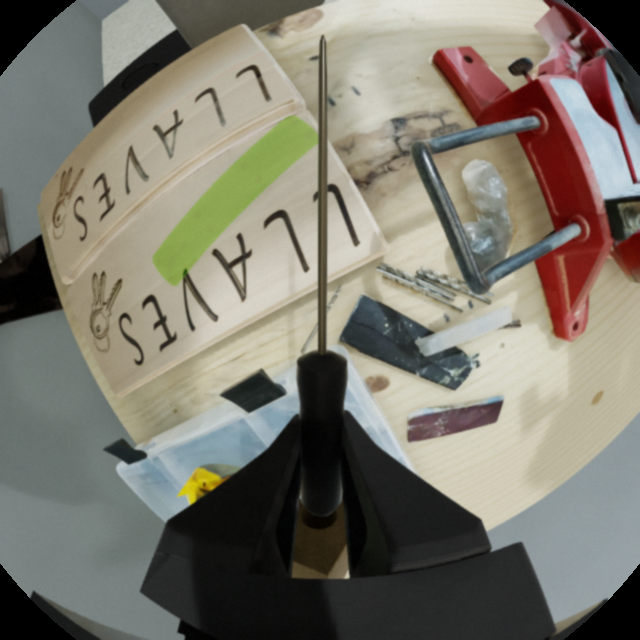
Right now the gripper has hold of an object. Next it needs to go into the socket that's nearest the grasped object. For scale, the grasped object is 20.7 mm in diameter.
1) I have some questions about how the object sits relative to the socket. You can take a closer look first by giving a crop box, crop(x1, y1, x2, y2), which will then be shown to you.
crop(220, 380, 460, 620)
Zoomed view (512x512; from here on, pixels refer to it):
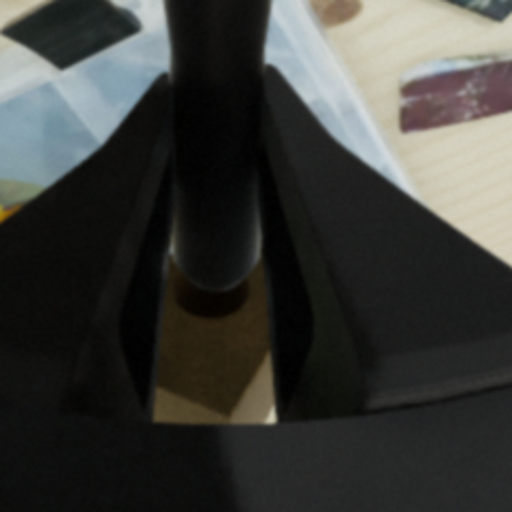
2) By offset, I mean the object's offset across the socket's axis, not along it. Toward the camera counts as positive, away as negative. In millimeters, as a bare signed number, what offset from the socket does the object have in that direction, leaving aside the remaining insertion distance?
11.1
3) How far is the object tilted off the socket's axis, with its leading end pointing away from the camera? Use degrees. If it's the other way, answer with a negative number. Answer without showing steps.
5
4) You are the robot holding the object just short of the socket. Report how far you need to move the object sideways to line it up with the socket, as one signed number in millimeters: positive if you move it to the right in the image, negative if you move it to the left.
-1.4 mm
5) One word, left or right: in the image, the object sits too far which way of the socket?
right
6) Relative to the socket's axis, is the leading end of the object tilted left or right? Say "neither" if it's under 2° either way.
neither
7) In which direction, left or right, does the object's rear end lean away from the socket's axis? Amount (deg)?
1° right
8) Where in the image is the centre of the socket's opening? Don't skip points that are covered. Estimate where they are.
[211, 288]
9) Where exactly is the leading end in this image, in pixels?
[215, 269]
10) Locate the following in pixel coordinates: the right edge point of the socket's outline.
[250, 286]
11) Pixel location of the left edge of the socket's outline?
[172, 289]
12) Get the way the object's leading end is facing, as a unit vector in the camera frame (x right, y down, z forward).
[0.00, 0.96, 0.29]
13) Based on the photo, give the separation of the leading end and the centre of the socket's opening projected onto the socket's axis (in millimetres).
22.8
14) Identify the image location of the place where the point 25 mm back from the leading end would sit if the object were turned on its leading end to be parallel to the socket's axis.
[213, 202]
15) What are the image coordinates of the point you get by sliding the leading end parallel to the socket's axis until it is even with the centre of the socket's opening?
[217, 318]
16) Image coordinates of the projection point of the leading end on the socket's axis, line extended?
[209, 238]
